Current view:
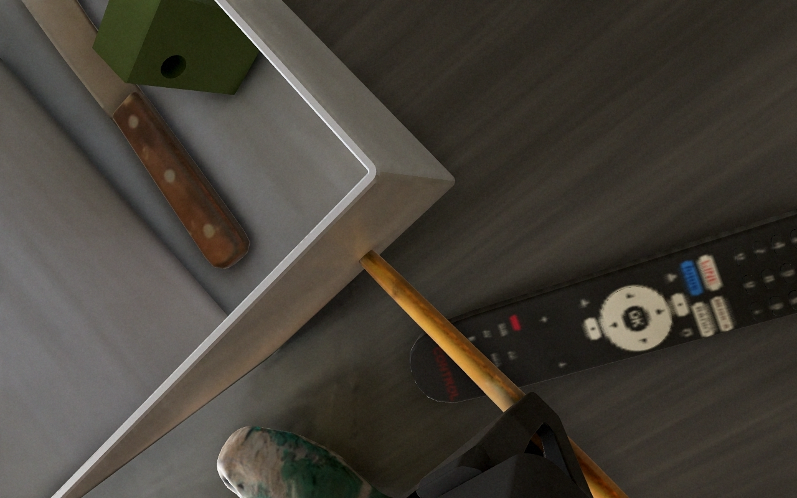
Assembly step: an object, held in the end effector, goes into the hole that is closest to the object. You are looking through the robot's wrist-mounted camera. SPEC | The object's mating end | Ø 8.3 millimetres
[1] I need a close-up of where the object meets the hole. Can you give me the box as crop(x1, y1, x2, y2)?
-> crop(40, 0, 410, 370)
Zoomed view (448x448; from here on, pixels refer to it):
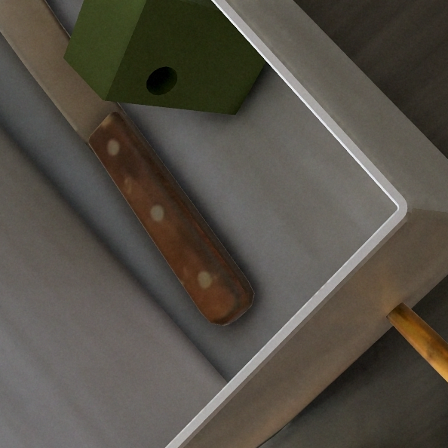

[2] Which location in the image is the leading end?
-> (390, 306)

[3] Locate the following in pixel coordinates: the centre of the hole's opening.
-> (162, 81)

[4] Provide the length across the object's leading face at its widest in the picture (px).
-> 22 px

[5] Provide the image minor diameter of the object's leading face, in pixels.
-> 3 px

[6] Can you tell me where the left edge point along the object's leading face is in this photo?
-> (382, 314)

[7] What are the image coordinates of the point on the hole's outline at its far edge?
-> (170, 90)

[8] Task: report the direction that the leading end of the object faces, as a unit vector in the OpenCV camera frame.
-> [-0.71, -0.70, 0.07]

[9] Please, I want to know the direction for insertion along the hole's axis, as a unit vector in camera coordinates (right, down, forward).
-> [-0.69, -0.72, 0.08]

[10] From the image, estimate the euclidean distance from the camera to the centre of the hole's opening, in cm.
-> 20.6 cm

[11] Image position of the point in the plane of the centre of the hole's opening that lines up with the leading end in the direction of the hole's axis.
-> (178, 84)

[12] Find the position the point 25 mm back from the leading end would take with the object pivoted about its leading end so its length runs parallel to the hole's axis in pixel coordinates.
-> (444, 361)

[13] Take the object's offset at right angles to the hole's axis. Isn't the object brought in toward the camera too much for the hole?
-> No

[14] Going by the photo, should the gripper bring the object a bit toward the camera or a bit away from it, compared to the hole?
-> A bit toward the camera, 6.0 mm.

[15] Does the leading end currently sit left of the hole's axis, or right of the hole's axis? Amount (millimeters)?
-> Right, 3.3 mm

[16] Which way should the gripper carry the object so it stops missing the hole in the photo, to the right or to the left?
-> It should carry it to the left.

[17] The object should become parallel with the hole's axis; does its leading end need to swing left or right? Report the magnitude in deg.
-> Right, 2°

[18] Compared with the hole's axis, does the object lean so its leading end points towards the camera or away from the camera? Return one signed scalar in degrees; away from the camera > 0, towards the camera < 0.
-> -1

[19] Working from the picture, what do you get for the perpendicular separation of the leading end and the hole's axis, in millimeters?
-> 6.9 mm
